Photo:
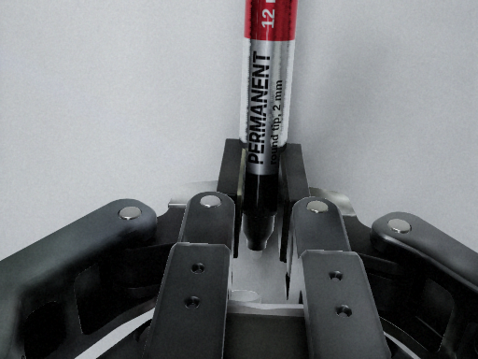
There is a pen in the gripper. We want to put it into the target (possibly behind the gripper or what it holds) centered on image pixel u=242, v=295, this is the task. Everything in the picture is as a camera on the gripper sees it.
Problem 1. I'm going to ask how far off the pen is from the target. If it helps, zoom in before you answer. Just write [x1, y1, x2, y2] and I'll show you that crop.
[180, 160, 360, 340]
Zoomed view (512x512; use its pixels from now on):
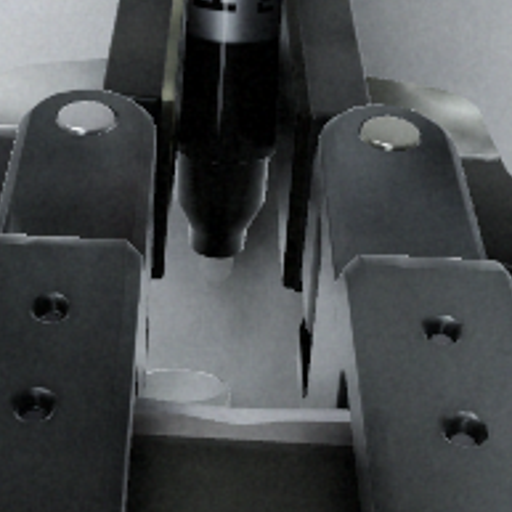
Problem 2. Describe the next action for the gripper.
Swing the pen's rear end 18° further from the camera, pivoting on its leading end. Move the pen 4.2 mm to the left. Then slide it straight in.
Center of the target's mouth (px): (177, 385)
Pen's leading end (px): (214, 285)
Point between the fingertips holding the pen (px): (228, 24)
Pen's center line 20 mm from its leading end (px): (222, 144)
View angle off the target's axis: 71°
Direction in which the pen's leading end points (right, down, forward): [-0.04, 0.92, 0.40]
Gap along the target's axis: 13.2 mm
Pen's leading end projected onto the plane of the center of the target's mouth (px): (210, 387)
